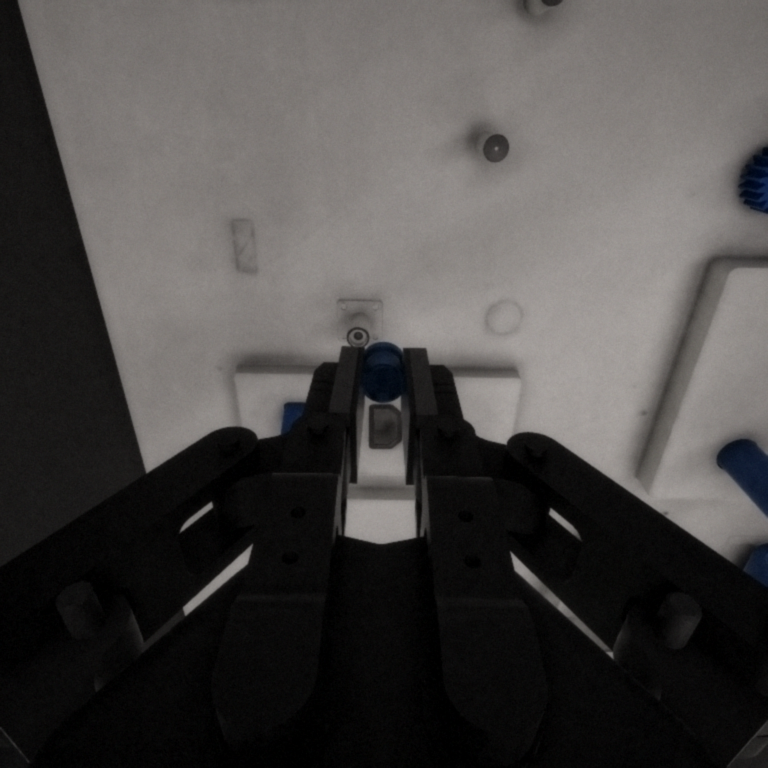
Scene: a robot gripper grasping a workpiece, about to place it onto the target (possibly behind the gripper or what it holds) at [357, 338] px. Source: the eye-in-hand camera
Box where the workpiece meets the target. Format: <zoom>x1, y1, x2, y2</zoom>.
<zoom>310, 290, 440, 420</zoom>
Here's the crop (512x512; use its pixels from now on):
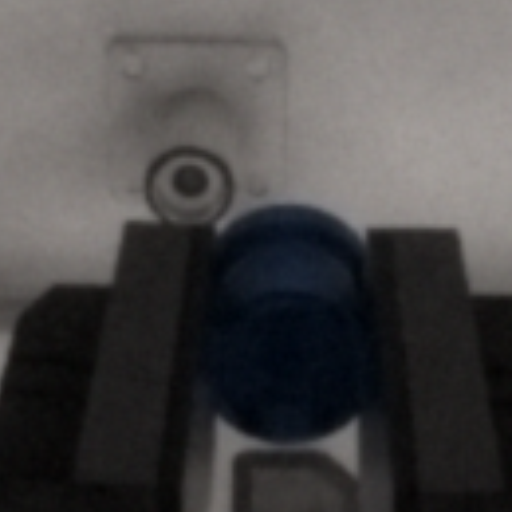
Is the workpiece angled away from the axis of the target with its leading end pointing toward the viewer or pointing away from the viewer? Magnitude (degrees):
0 deg
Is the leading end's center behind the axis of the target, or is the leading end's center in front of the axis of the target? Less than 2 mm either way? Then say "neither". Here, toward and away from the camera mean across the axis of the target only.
in front
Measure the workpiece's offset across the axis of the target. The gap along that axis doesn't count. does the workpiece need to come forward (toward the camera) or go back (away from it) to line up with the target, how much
back, 4 mm
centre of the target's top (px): (189, 190)
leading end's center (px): (288, 281)
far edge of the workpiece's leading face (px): (282, 358)
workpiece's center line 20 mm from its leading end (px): (286, 405)
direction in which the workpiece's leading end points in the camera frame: [0.00, -0.49, 0.87]
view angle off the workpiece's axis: 27 deg
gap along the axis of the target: 0.025 m
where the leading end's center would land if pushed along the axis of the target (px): (288, 160)
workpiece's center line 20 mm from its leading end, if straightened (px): (287, 406)
